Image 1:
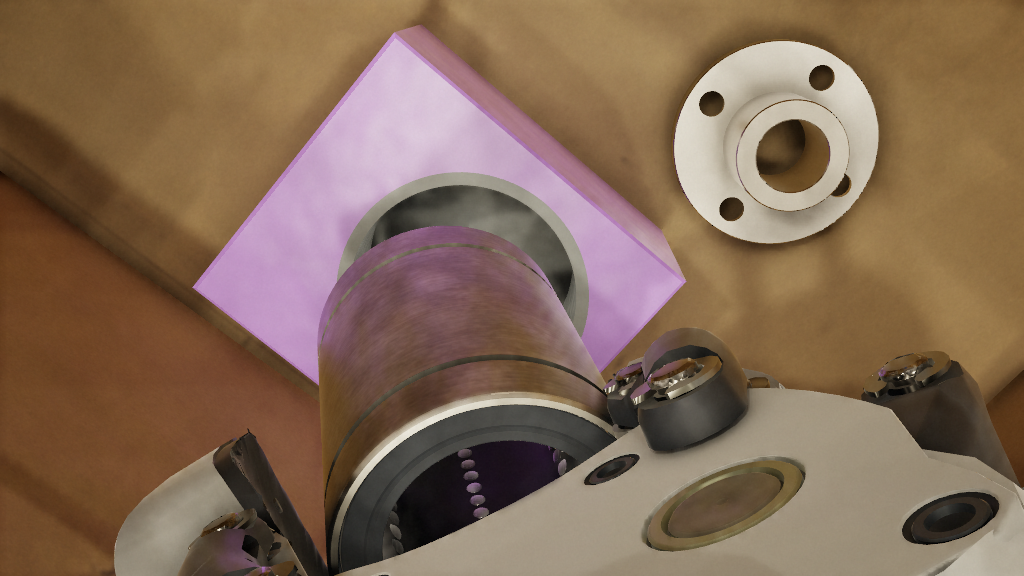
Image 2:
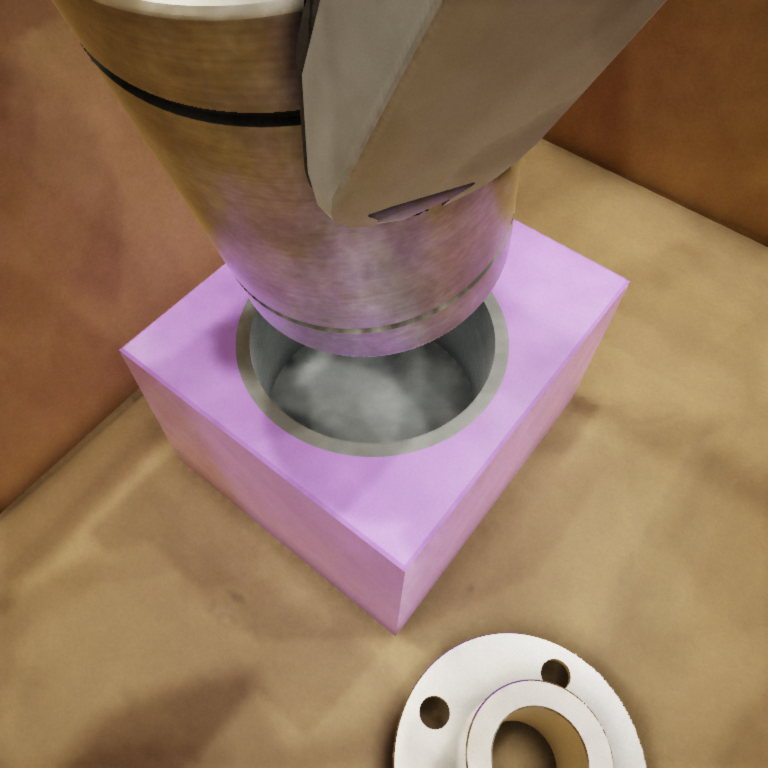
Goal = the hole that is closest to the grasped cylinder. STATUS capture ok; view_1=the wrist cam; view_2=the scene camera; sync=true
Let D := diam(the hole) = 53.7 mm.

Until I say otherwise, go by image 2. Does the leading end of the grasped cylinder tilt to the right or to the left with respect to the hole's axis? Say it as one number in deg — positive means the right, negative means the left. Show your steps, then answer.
Leading end at (370, 229)
10 mm back along its center line: (362, 196)
If it were straight, that would be at (370, 186)
The difference has a component of 7.5 px to the left
At about 5.85 px/mm, that's 7.5 / 5.85 = 1.3 mm
Its tail end leans asin(1.3 / 10) = 7° that way, so its leading end points to the right
So: +7

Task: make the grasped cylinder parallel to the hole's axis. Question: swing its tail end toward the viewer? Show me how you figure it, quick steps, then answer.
If it were straight, the grasped cylinder would be seen about 45° from end-on
It's seen about 33° from end-on
Its tail end leans 45 - 33 = 12° toward the viewer, so its leading end points away from the viewer
So: No

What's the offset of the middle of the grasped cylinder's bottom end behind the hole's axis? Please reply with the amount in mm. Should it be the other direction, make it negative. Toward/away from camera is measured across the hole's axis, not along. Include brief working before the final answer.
Image 2: leading end at (370, 229), hole at (372, 333)
Image 1: leading end at (441, 339), hole at (462, 297)
Let g be the gap along the axis, d the offset away from image 2's camera, and s the offset to the right in image 2
s ≈ -0.6 mm
In image 2 it looks 19.3 mm out along the axis: 0.59 g + 0.81 d = 19.3
In image 1 it looks -2.0 mm across the axis (right is positive): -0.97 d - 0.23 s = -2.0
Solving: g = 29.7 mm, d = 2.2 mm
So: +2.2
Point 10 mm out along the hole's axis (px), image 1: (459, 309)
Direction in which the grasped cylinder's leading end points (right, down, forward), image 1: [-0.19, -0.40, 0.90]
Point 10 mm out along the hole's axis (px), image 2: (373, 305)
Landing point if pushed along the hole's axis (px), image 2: (370, 325)
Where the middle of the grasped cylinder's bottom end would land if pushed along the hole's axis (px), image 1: (453, 299)
